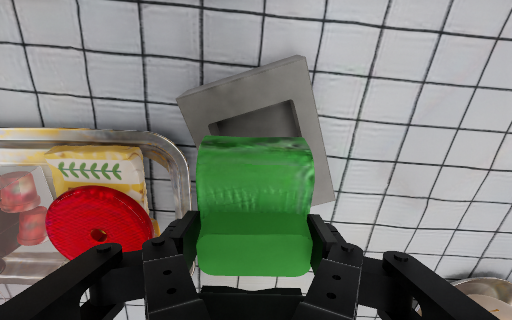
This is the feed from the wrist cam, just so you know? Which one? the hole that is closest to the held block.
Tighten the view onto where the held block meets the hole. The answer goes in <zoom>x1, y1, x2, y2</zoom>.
<zoom>140, 50, 350, 260</zoom>
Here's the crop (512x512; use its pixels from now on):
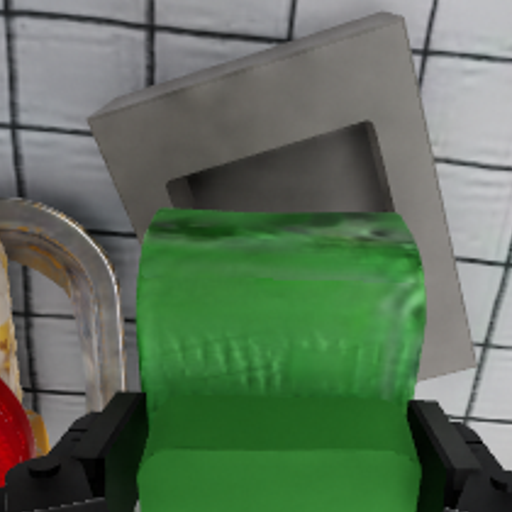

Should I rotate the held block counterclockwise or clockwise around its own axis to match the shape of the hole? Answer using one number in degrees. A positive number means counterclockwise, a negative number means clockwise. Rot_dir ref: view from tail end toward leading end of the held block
18.3

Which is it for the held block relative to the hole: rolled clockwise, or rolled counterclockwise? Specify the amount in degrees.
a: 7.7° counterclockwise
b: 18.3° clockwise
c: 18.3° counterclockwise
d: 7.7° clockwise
b

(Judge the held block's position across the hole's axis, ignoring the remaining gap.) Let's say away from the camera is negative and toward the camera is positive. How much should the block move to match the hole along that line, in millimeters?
+6 mm

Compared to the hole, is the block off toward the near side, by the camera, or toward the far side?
Toward the far side, 6 mm.

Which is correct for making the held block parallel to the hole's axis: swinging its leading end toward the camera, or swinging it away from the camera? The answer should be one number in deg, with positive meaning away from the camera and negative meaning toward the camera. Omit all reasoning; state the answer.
-0.9

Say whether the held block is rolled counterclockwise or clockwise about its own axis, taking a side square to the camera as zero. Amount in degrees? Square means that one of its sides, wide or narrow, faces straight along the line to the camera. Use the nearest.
Counterclockwise, 0.1°

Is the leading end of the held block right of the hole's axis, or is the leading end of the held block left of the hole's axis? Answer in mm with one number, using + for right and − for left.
-7

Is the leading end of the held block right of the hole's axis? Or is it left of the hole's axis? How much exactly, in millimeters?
Left, 7 mm
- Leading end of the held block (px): (276, 316)
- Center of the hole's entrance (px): (296, 247)
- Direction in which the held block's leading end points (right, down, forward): [0.00, -0.40, 0.92]
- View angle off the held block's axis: 27.9°
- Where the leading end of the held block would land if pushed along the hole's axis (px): (276, 265)
